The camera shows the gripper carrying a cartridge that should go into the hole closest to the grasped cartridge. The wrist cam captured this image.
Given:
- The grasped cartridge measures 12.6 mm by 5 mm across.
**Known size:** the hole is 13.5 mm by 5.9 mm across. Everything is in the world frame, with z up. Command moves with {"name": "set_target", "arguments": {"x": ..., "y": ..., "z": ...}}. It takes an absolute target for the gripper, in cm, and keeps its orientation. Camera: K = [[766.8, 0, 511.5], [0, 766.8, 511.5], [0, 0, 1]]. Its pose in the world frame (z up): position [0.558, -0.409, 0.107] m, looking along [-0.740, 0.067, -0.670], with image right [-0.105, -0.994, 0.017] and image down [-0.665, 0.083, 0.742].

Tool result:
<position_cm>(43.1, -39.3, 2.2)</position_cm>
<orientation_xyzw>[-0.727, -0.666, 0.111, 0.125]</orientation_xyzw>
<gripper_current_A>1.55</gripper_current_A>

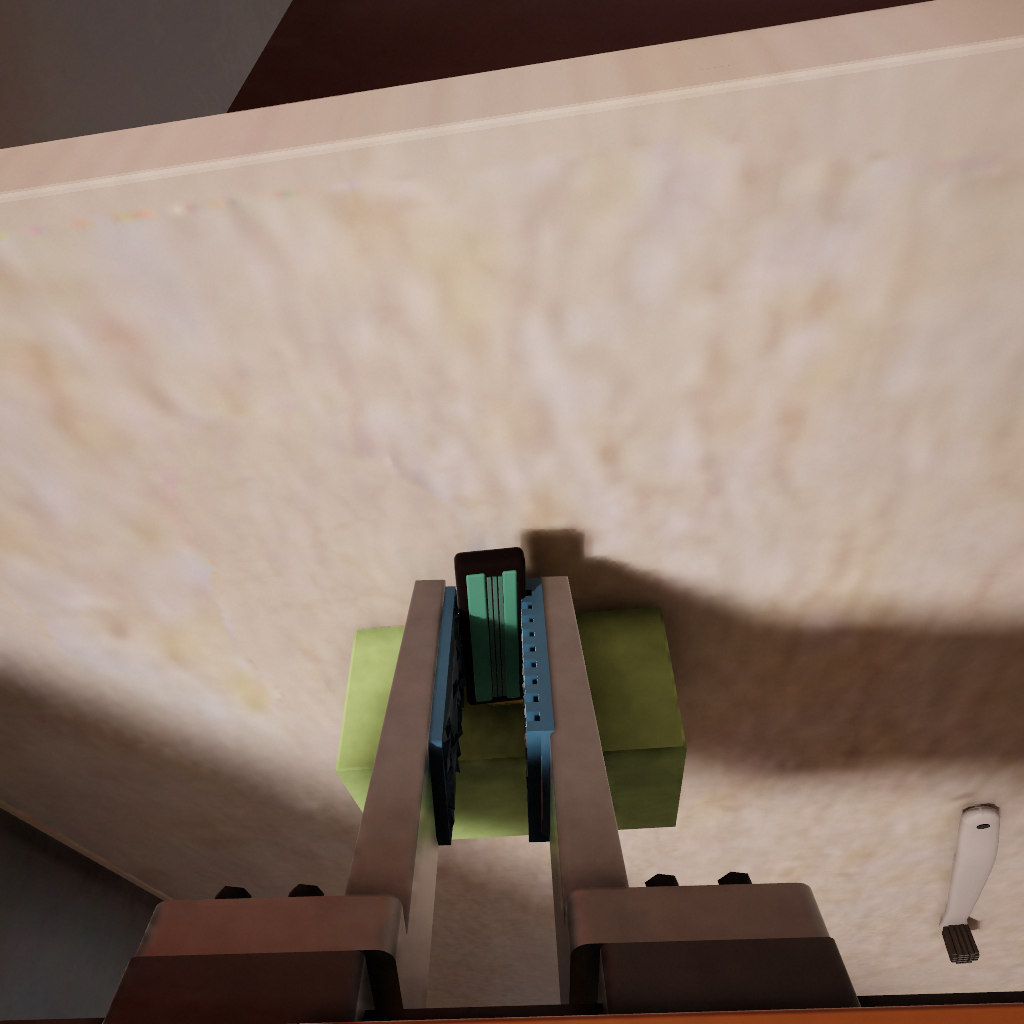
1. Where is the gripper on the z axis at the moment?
2.2 cm
